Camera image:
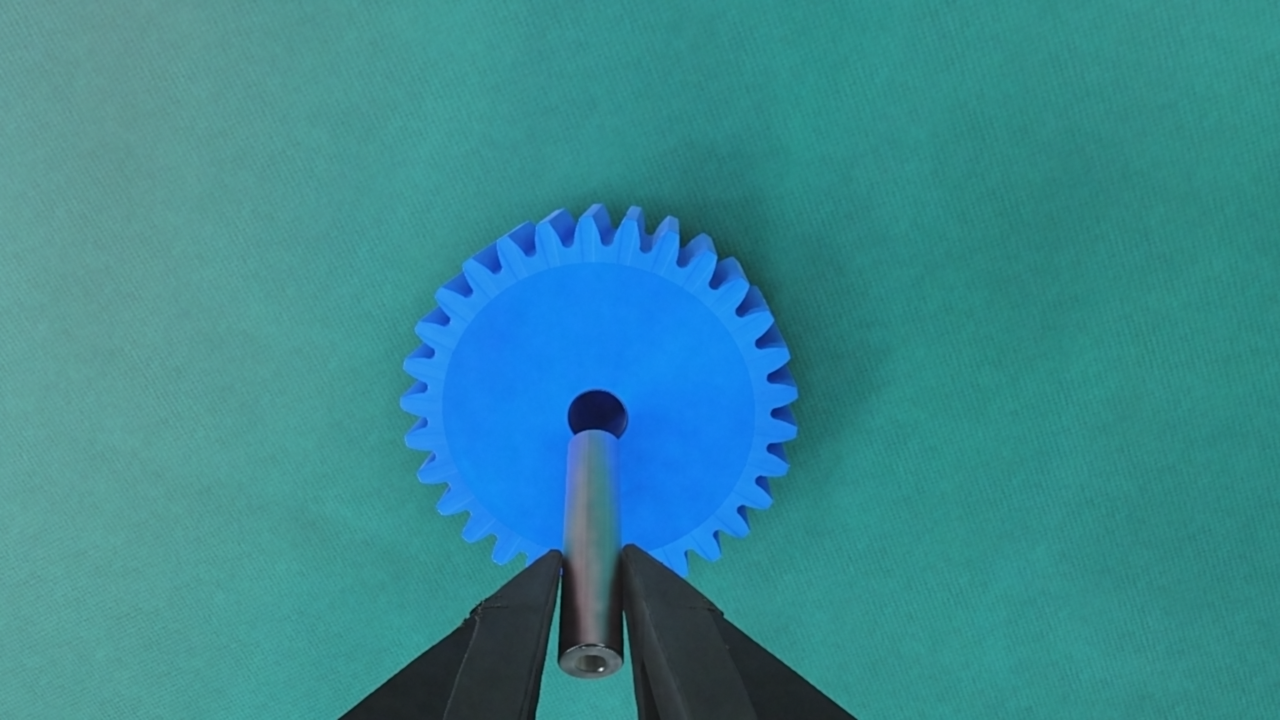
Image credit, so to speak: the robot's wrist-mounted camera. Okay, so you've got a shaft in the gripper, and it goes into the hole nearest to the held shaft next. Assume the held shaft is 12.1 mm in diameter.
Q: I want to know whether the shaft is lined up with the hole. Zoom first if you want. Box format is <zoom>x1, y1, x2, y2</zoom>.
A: <zoom>470, 380, 750, 660</zoom>
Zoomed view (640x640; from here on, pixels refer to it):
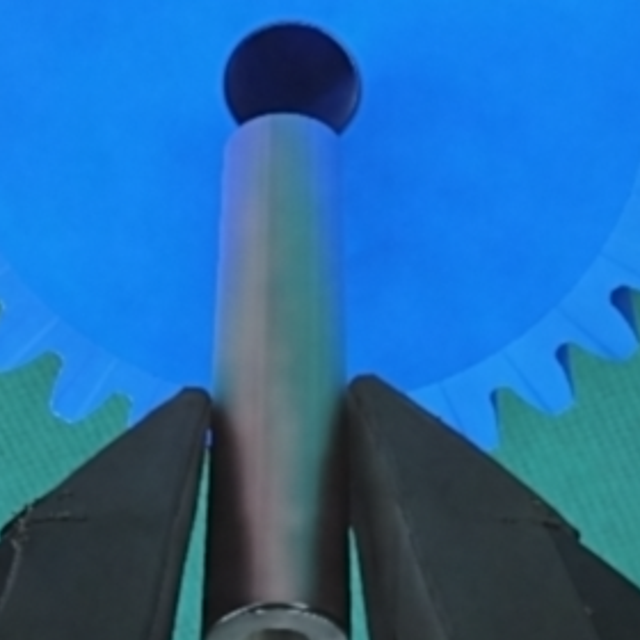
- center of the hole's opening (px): [292, 86]
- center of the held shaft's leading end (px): [284, 153]
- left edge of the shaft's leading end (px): [224, 145]
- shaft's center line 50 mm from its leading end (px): [276, 609]
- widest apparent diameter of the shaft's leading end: 120 px
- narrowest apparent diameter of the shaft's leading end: 82 px
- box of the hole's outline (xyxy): [227, 24, 357, 147]
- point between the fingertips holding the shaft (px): [279, 440]
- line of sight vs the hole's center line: 21 deg
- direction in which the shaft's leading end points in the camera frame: [-0.03, -0.65, 0.76]
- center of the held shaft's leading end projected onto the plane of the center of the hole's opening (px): [295, 107]

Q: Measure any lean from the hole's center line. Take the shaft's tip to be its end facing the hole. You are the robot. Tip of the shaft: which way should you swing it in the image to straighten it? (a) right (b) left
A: a

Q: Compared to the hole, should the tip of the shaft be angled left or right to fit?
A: Right.

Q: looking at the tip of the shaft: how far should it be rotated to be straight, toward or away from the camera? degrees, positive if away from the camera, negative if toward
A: +23°

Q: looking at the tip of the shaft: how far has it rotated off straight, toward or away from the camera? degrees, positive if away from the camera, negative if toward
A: -23°

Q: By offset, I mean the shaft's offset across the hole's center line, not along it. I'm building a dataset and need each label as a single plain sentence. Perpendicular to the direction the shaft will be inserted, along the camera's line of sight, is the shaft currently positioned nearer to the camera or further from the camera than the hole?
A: It is positioned further from the camera.
